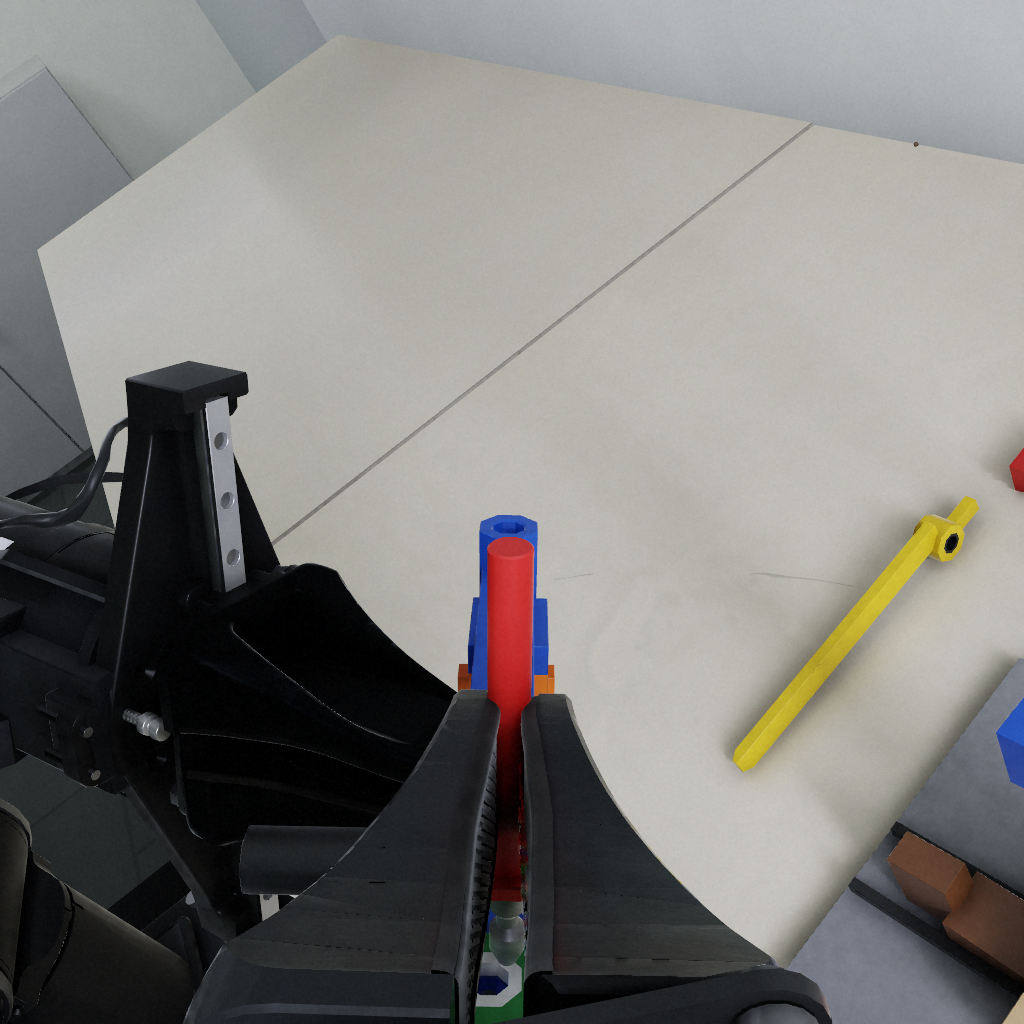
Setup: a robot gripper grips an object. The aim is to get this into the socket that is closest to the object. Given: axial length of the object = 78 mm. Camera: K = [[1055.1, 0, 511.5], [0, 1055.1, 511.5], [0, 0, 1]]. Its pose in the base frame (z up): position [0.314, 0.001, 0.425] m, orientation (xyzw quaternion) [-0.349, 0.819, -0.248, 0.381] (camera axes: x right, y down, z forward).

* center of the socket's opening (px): (488, 979)
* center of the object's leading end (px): (506, 959)
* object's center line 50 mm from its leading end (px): (509, 715)
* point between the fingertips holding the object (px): (510, 751)
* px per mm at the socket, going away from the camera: 4.9
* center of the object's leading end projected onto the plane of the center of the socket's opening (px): (506, 971)
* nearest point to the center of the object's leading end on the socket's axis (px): (488, 967)

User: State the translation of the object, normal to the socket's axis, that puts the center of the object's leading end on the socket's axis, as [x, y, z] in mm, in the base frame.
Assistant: [-0.1, 2.9, 1.8]

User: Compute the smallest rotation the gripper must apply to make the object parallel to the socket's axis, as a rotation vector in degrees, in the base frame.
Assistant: [1, 0, 0]

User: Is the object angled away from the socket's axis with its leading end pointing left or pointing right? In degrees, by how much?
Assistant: 0 degrees

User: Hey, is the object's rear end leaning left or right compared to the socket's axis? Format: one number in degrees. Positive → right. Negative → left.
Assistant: 0

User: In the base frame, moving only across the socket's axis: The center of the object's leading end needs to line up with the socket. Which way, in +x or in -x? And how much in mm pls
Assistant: -x, 0.1 mm

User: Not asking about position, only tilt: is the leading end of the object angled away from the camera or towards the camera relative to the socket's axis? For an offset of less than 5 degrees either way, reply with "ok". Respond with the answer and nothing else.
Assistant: ok

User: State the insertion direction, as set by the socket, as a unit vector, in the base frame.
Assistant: [0.00, 0.53, -0.85]

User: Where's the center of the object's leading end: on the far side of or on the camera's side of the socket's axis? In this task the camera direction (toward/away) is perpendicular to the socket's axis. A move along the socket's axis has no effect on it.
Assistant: far side

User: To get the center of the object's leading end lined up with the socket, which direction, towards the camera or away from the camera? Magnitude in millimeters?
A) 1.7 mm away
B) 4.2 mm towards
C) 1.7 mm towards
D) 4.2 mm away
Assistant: C
